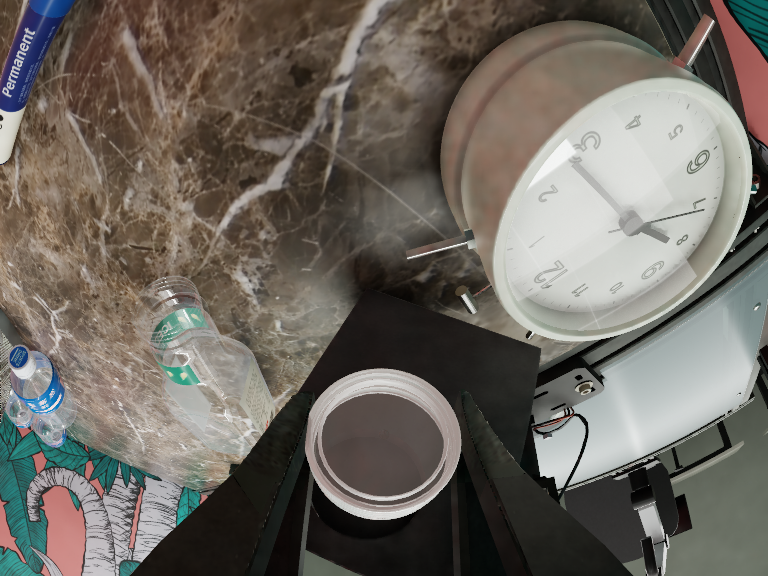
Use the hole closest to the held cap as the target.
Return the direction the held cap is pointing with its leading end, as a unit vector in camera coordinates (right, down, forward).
[-0.07, 0.69, 0.72]
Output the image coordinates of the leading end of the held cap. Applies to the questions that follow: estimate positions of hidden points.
[380, 451]
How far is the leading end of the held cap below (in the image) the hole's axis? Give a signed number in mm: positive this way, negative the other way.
-3.0
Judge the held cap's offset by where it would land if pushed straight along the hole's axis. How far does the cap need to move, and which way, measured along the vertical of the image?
3.0 mm toward the bottom
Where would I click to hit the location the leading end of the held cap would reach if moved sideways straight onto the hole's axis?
[367, 460]
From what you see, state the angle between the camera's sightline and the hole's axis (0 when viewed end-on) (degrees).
13
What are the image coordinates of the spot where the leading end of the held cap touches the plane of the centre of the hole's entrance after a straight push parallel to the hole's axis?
[376, 474]
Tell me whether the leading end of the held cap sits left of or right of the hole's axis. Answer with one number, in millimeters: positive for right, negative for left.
3.6
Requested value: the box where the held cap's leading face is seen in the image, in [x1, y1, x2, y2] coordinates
[309, 390, 449, 520]
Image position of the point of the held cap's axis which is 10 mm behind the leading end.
[382, 441]
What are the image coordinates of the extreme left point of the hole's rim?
[306, 478]
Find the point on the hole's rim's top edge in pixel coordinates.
[367, 428]
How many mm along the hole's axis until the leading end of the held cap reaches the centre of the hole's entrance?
Can't tell exactly from nearly end-on: about 24 to 38 mm. A side view would help.
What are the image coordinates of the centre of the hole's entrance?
[366, 481]
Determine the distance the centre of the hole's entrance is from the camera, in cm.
13.1 cm
